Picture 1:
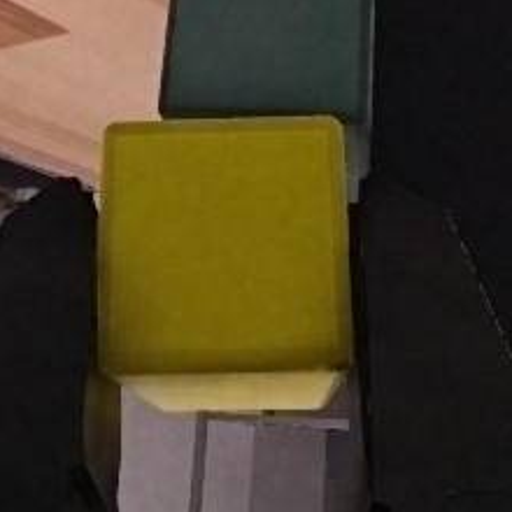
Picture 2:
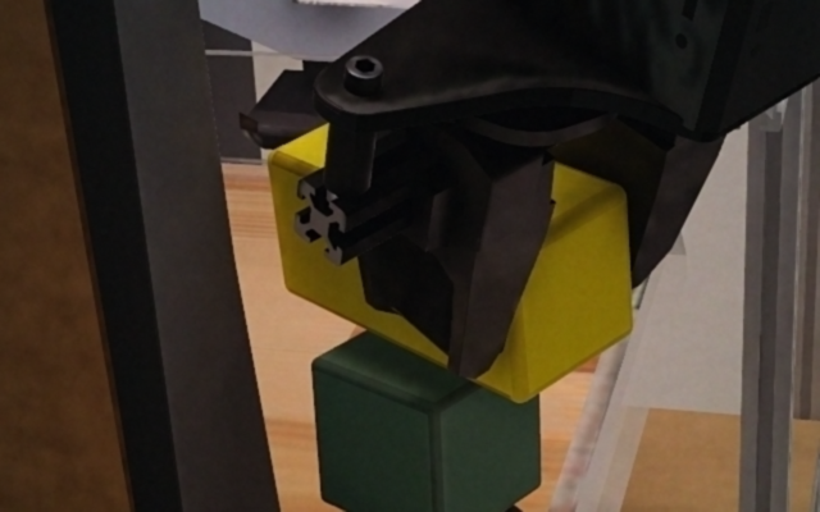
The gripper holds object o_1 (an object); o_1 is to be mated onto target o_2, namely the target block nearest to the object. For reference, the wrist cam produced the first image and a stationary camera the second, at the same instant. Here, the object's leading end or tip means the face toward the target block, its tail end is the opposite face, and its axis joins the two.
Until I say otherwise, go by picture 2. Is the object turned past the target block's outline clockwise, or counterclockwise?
clockwise

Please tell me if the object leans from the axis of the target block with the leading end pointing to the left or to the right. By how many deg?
3.0° right

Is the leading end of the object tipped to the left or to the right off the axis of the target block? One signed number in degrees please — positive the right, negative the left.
3.0

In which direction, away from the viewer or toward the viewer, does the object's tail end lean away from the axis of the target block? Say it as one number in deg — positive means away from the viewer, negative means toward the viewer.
-4.4

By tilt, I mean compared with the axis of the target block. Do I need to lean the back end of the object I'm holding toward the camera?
No.

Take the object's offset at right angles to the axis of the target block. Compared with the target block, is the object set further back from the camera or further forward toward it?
Further back

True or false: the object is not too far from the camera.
False
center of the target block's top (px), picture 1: (269, 150)
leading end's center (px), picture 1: (231, 184)
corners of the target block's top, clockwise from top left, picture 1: (153, 115), (368, 122), (369, 180), (190, 173)
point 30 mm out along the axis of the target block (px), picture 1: (256, 359)
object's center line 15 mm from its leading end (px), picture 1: (233, 288)
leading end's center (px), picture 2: (453, 313)
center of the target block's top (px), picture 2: (424, 350)
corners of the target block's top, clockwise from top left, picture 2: (306, 358), (416, 298), (542, 342), (433, 409)
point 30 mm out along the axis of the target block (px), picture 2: (416, 194)
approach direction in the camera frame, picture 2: [0.05, 0.90, 0.43]
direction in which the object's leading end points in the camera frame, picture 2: [0.10, 0.86, 0.49]
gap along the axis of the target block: 6.1 mm
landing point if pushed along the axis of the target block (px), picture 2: (455, 344)
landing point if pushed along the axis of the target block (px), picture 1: (234, 144)
